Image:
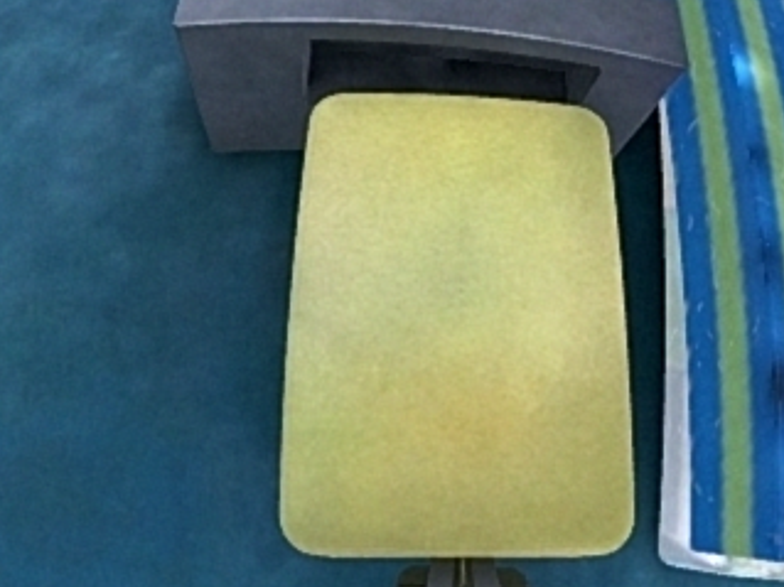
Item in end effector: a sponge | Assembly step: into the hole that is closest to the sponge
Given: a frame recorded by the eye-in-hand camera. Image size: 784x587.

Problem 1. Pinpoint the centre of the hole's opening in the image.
(447,80)
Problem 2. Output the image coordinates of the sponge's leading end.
(457,124)
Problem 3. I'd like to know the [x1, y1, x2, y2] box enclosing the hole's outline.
[300, 39, 604, 124]
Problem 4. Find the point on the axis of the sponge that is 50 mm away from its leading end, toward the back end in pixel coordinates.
(456,293)
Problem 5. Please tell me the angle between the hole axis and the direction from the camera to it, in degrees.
54°
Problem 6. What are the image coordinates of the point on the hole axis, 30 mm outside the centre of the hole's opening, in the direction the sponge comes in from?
(447,174)
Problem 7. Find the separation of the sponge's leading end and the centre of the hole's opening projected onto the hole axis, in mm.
12.7 mm
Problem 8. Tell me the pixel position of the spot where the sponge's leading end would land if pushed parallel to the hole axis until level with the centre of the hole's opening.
(457,86)
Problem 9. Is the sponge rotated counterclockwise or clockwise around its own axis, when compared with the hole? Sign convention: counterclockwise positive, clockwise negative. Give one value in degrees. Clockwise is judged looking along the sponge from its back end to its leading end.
+5
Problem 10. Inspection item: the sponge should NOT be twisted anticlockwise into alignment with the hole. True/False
True
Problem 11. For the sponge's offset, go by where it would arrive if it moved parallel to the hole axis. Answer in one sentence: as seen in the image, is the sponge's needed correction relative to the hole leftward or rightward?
Its needed correction is leftward.
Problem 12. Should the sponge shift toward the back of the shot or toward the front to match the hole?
Toward the front
